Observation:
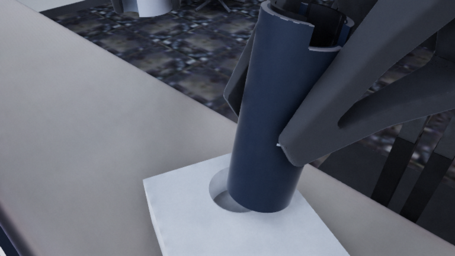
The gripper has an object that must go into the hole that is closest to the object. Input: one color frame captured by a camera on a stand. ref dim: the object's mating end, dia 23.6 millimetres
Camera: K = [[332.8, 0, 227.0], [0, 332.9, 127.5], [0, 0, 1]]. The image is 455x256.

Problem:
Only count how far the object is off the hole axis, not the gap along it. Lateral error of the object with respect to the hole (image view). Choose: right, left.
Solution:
Right
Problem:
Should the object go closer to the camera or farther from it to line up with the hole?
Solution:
Farther
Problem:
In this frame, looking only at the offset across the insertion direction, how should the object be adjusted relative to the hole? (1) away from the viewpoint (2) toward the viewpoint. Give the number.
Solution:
1
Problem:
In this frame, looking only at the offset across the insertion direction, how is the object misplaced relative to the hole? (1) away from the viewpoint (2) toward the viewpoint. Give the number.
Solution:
2
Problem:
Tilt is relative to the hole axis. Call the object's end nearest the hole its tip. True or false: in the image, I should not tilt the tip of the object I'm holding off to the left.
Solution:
True
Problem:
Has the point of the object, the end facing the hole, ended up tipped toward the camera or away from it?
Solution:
Toward the camera
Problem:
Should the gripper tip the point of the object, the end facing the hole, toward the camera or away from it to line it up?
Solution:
Away from it
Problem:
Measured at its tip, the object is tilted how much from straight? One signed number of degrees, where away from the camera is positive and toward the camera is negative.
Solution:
-6°
